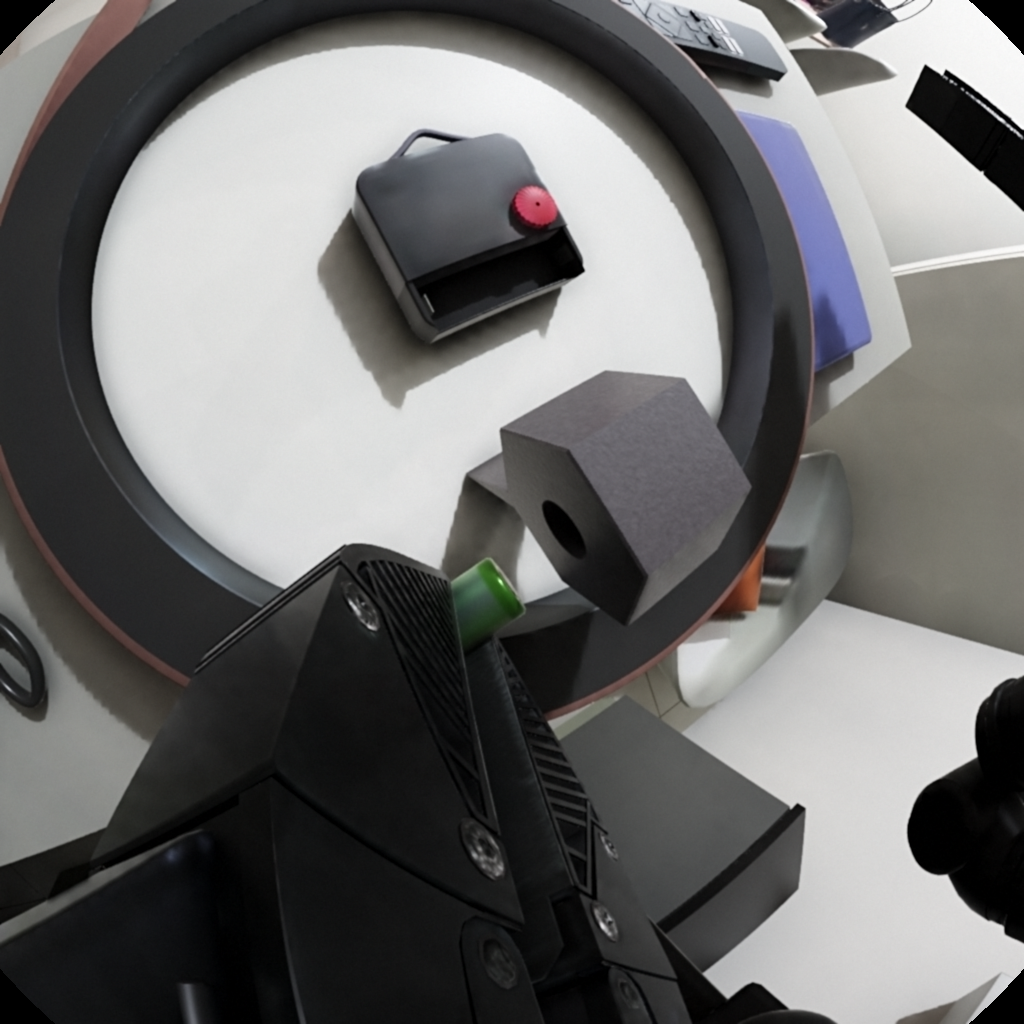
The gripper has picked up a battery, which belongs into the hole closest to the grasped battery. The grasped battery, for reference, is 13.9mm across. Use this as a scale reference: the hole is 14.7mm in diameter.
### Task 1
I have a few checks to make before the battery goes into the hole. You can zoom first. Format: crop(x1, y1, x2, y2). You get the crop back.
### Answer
crop(420, 490, 630, 700)
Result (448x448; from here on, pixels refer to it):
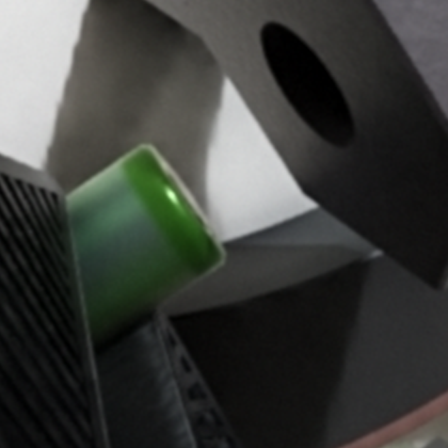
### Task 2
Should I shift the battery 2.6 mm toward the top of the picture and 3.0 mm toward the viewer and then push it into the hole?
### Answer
Not yet. Swing the battery's back end 14 degrees toward the viewer, pivoting on its leading end. Then make that move, and guide it straight in.
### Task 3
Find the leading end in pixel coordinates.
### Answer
(190, 198)
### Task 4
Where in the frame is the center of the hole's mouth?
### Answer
(306, 86)
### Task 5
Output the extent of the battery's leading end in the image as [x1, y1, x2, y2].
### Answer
[149, 139, 231, 257]
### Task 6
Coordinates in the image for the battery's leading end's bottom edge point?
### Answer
(231, 257)
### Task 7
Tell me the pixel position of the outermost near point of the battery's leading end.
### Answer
(186, 202)
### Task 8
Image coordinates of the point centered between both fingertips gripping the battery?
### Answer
(4, 325)
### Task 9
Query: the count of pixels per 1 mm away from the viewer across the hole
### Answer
3.4
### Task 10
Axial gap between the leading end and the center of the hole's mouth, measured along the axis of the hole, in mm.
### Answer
15.3 mm
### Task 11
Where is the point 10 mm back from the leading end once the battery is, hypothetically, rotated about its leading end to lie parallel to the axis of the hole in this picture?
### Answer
(105, 256)
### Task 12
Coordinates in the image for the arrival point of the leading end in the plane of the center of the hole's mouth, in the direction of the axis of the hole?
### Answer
(313, 113)
